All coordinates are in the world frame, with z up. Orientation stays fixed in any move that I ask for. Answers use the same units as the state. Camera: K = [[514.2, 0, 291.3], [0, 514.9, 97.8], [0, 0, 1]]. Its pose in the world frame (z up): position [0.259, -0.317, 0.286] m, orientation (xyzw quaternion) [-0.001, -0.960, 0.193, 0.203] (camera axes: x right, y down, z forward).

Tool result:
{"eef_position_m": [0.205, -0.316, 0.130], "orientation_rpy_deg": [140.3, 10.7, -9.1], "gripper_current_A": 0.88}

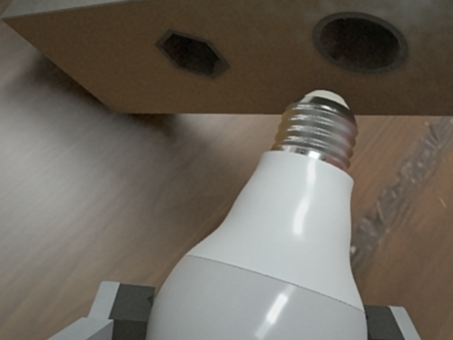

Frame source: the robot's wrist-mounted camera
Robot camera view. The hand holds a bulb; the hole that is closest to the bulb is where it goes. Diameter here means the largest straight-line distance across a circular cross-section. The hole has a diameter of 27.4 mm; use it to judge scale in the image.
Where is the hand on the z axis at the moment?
0.130
